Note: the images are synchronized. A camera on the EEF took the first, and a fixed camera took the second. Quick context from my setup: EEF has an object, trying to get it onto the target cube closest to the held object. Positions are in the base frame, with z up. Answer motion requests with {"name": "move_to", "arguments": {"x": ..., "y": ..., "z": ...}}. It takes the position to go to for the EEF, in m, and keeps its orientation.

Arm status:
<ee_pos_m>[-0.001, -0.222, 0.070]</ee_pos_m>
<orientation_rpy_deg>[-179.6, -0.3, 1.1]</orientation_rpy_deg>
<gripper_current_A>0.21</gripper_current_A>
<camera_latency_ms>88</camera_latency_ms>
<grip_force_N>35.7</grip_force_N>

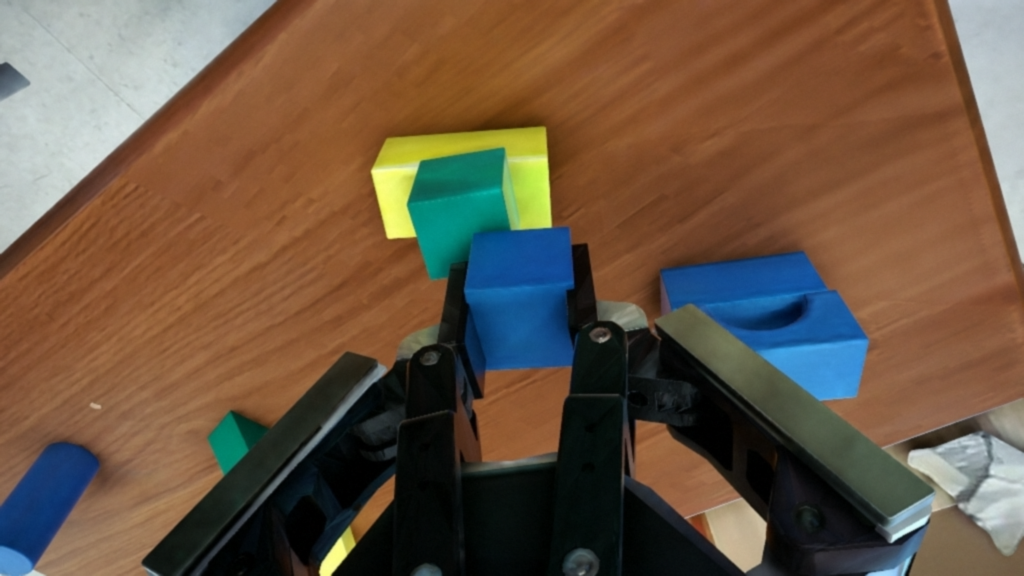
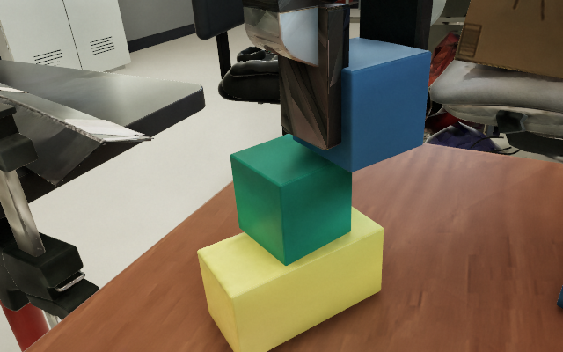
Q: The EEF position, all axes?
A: [-0.001, -0.222, 0.070]
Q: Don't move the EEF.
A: {"name": "move_to", "arguments": {"x": -0.001, "y": -0.222, "z": 0.070}}
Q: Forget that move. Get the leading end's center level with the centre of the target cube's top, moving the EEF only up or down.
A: {"name": "move_to", "arguments": {"x": -0.001, "y": -0.222, "z": 0.067}}
